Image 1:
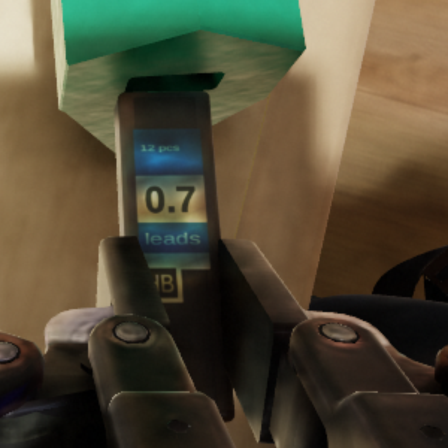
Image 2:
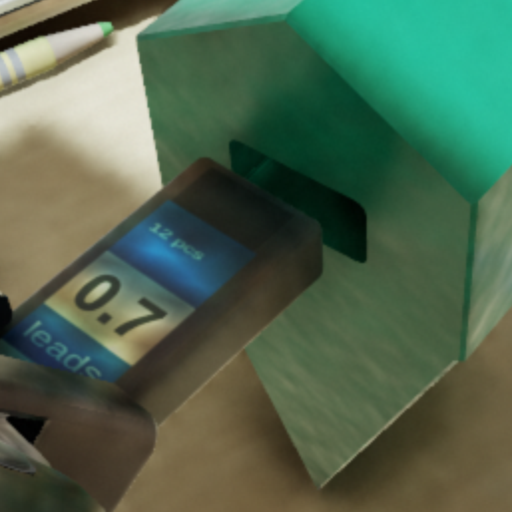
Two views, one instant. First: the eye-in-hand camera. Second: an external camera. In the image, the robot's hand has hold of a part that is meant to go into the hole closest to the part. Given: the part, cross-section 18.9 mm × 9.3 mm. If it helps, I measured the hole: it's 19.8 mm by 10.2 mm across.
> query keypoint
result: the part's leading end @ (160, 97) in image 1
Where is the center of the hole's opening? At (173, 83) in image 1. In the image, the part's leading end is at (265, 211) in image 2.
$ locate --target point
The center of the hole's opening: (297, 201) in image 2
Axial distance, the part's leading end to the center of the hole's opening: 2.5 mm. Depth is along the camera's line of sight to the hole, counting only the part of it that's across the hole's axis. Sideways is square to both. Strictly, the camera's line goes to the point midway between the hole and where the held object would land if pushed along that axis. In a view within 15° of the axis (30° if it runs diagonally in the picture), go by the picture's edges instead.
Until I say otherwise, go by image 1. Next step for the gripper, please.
Tilt the part's tail end 2 degrees to the right, pivoting on its leading end. Move the part 2.9 mm to the right and 0.5 mm nearer to the camera. Then guide it straight in.

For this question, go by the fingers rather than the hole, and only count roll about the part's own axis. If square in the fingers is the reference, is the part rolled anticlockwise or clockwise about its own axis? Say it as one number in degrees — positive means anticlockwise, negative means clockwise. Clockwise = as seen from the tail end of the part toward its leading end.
0
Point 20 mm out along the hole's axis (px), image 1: (184, 175)
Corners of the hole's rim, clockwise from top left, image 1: (129, 77), (226, 71), (215, 89), (123, 95)
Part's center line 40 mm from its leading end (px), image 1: (172, 287)
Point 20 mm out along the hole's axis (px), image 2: (184, 311)
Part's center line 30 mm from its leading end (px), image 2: (80, 373)
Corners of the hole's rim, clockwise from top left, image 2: (227, 135), (366, 206), (367, 267), (235, 196)
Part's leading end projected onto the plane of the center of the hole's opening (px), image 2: (278, 198)
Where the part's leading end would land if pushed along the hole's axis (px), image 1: (159, 86)
